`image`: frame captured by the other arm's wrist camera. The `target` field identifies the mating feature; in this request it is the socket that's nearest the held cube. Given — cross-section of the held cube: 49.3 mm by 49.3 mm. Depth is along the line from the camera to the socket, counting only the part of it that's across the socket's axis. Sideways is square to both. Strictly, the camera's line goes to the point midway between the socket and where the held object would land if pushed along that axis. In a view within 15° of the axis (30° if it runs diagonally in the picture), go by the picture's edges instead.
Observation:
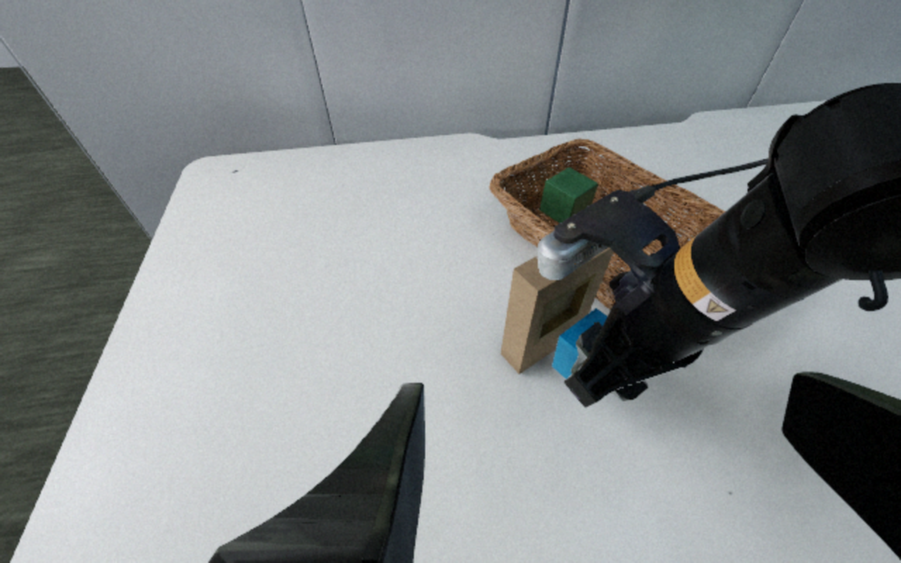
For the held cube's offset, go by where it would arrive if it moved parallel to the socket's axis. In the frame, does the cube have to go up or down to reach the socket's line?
It has to go up in the frame.

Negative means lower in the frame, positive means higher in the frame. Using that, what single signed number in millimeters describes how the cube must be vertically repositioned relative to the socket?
+12.6 mm

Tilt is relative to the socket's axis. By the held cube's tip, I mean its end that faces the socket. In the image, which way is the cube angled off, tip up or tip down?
Tip down

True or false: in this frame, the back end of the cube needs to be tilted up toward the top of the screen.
False

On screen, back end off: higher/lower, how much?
Higher, 4°
